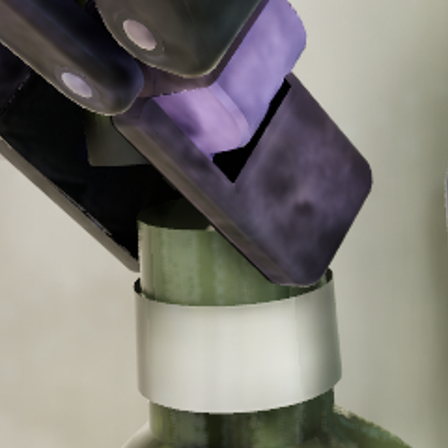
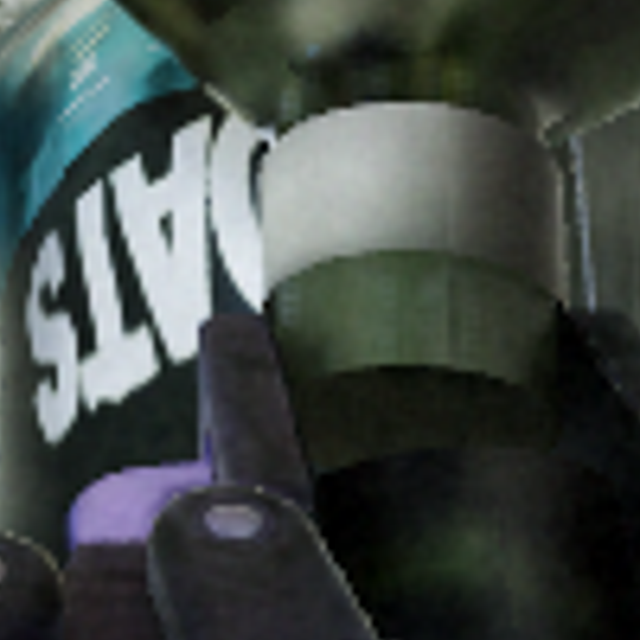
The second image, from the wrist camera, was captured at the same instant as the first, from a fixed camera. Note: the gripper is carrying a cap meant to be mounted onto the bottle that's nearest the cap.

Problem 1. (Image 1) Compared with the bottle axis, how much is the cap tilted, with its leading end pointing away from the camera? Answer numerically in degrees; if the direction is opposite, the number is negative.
-4.2
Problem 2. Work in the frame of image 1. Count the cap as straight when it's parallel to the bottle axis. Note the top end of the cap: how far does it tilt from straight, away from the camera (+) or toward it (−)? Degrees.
4.2°
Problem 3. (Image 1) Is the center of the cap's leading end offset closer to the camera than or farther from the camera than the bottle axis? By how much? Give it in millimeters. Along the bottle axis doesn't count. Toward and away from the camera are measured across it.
1.4 mm closer
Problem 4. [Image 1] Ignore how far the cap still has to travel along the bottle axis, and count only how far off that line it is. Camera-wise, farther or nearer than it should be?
Nearer
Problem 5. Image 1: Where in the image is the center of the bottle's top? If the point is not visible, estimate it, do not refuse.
x=228, y=210
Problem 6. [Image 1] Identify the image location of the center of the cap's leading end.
x=194, y=148
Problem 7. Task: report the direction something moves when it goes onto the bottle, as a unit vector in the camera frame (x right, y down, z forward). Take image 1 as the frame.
[0.06, 0.95, 0.30]
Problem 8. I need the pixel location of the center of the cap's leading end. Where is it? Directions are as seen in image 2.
x=443, y=515
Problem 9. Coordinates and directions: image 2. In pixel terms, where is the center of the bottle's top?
x=415, y=427
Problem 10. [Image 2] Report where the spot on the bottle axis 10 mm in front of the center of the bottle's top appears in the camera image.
x=418, y=535
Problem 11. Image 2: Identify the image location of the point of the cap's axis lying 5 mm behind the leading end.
x=451, y=574
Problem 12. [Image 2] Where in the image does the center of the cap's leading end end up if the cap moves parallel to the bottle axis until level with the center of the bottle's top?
x=439, y=410
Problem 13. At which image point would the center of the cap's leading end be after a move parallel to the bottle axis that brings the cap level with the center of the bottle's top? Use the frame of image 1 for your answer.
x=199, y=213
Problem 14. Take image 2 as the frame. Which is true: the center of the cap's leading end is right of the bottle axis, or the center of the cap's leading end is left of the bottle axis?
right
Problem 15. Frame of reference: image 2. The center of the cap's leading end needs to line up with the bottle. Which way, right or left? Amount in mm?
2.3 mm left
